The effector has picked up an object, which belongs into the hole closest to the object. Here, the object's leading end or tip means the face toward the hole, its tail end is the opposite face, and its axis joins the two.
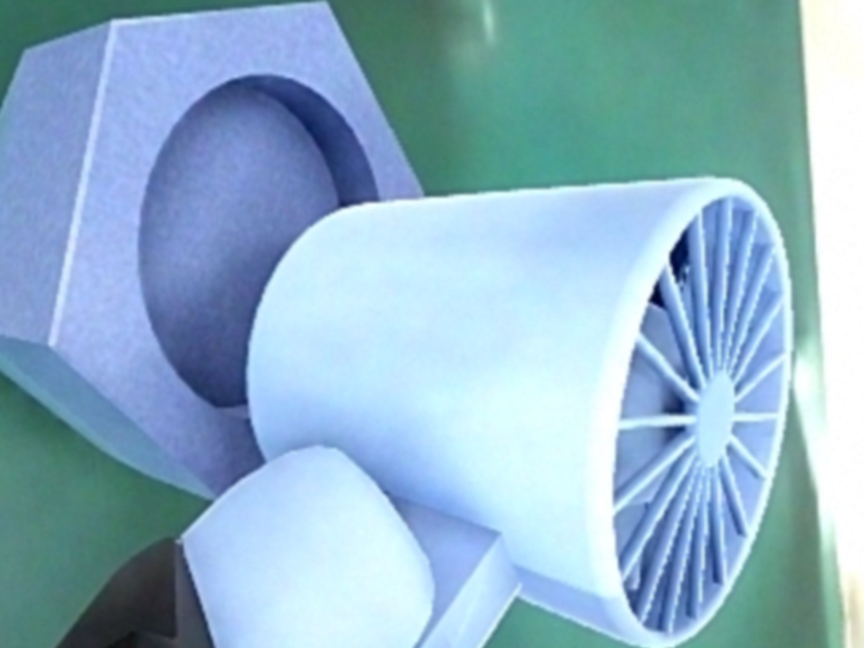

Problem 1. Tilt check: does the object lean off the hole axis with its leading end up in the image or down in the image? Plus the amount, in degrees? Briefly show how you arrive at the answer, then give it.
Leading end at (365,360)
50 mm back along its center line: (669,411)
If it were straight, that would be at (680,411)
The difference has a component of 1.2 px up in the image
At about 8.2 px/mm, that's 1.2 / 8.2 = 0.1 mm
Its tail end leans asin(0.1 / 50) = 0° that way
Final answer: 0 deg

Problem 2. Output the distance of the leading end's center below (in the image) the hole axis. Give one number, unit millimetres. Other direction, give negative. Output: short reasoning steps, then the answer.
Leading end at (365,360), hole at (280,252)
Gap along the axis ≈ 12.4 mm
Pushed straight in, it lands at (311,352)
Its miss has a component of 95.8 px down in the image
Scale that way ≈ 5.74 px/mm
Offset = 95.8 / 5.74 = 16.7 mm
Final answer: 16.7

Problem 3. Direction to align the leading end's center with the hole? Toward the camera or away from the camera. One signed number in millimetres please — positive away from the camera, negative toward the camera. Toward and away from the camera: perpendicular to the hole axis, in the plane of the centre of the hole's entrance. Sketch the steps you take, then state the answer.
Leading end at (365,360), hole at (280,252)
Gap along the axis ≈ 12.4 mm
Pushed straight in, it lands at (311,352)
Its miss has a component of 40.3 px away from the camera
Scale that way ≈ 3.97 px/mm
Offset = 40.3 / 3.97 = 10.2 mm
Final answer: -10.2

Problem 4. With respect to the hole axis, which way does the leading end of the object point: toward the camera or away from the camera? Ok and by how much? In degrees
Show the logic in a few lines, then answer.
If it were straight, the object would be seen about 52° from end-on
It's seen about 47° from end-on
Its tail end leans 52 - 47 = 5° toward the camera, so its leading end points away from the camera
Final answer: 5 deg away
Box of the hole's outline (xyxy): [138, 74, 384, 418]
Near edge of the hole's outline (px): (138,228)
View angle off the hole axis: 45 deg
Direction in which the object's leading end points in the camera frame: [-0.67, -0.12, 0.73]
